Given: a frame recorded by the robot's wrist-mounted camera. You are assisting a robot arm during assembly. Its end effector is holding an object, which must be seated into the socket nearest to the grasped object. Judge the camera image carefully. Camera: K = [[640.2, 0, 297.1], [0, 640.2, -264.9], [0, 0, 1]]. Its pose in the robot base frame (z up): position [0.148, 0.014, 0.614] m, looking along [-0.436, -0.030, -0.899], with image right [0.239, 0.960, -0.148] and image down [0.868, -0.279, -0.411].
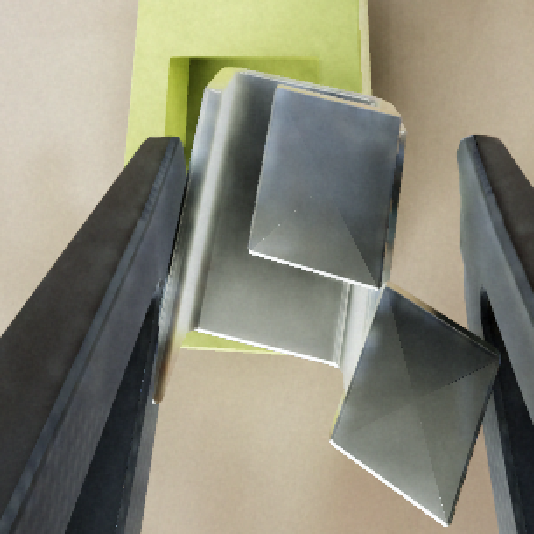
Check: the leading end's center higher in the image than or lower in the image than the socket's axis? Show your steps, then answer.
Leading end at (287, 203), socket at (240, 167)
Gap along the axis ≈ 13.1 mm
Pushed straight in, it lands at (300, 183)
Its miss has a component of 14.3 px toward the bottom of the picture
Scale that way ≈ 7.28 px/mm
Offset = 14.3 / 7.28 = 2.0 mm
Final answer: lower
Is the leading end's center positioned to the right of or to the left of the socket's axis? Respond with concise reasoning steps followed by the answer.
Leading end at (287, 203), socket at (240, 167)
Gap along the axis ≈ 13.1 mm
Pushed straight in, it lands at (300, 183)
Its miss has a component of 60.8 px to the right
Scale that way ≈ 5.99 px/mm
Offset = 60.8 / 5.99 = 10.2 mm
Final answer: right
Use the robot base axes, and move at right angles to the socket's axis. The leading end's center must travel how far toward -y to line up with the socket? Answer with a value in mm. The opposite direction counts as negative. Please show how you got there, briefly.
Move to the right ≈ -10.2 mm, along [0.24, 0.97, 0.00]
Move toward the bottom of the picture ≈ -2.0 mm, along [0.97, -0.24, 0.00]
y: -10.2 × 0.97 + -2.0 × -0.24 = -9.4 mm
Final answer: 9.4
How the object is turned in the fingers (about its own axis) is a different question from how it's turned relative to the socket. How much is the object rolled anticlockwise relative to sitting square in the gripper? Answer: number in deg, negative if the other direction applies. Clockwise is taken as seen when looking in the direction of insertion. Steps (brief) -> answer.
Across its leading end, its midline runs from (206, 184) to (370, 223)
Square in the fingers, that would run from (204, 201) to (371, 205)
So it's rolled about 10° clockwise
Final answer: -10
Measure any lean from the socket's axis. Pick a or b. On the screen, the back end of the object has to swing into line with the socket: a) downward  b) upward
b
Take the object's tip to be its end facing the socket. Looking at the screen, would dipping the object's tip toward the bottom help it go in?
Yes
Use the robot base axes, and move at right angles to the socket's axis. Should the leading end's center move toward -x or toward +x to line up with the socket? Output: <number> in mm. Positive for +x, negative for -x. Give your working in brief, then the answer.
Move to the right ≈ -10.2 mm, along [0.24, 0.97, 0.00]
Move toward the bottom of the picture ≈ -2.0 mm, along [0.97, -0.24, 0.00]
x: -10.2 × 0.24 + -2.0 × 0.97 = -4.4 mm
Final answer: -4.4
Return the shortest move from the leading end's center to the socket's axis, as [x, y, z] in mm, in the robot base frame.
[-4.4, -9.4, 0.0]
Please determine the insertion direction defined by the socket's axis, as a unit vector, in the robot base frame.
[0.00, 0.00, -1.00]
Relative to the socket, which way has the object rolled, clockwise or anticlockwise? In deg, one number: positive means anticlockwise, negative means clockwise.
-11
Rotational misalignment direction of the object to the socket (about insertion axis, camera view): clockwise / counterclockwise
clockwise
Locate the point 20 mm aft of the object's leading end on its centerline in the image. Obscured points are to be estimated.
(279, 268)
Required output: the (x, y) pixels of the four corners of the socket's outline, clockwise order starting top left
(169, 56), (319, 56), (323, 298), (153, 289)
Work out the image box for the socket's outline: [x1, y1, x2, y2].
[153, 56, 323, 298]
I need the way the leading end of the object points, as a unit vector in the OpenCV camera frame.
[0.03, 0.32, 0.95]
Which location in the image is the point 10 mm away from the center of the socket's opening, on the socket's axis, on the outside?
(225, 180)
